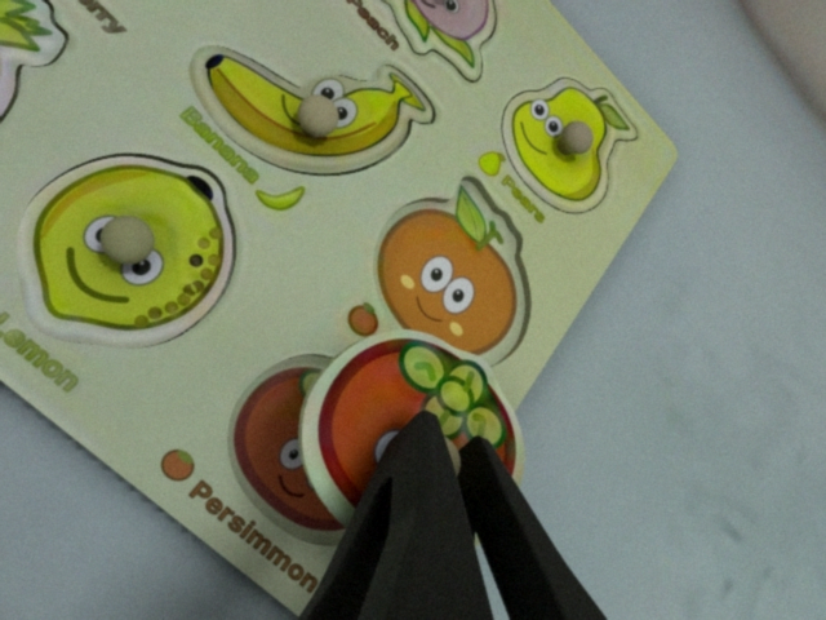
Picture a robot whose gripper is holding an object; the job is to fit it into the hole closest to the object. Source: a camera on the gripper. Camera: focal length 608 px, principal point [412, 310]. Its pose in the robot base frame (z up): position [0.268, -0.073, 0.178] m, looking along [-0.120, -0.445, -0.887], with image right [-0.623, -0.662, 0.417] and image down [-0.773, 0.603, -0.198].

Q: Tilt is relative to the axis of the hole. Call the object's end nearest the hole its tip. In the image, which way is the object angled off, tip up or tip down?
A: Tip up
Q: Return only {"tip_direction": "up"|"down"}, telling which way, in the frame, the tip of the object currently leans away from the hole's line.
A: {"tip_direction": "up"}
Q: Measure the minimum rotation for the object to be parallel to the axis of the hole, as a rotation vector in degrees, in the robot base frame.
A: [7, 3, 0]
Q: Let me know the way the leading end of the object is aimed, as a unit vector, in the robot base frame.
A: [0.05, -0.12, -0.99]
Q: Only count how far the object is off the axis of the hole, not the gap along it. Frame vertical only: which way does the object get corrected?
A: Toward the bottom
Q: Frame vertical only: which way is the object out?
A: Toward the top
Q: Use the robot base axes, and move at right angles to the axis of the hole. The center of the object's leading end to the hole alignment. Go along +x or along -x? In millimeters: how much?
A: +x, 4.6 mm
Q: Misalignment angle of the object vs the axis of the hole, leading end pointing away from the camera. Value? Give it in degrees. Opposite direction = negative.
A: 3
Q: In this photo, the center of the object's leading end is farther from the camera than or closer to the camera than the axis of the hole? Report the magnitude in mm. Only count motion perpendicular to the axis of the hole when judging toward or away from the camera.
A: Farther, 8.5 mm
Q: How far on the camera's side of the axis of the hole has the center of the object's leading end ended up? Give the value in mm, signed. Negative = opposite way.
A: -8.5
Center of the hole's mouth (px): [326, 448]
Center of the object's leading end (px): [414, 441]
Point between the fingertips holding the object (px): [438, 440]
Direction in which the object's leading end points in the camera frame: [-0.36, 0.08, 0.93]
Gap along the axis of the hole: 39.5 mm
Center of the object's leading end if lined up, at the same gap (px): [379, 449]
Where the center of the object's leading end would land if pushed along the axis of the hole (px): [355, 442]
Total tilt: 8 degrees
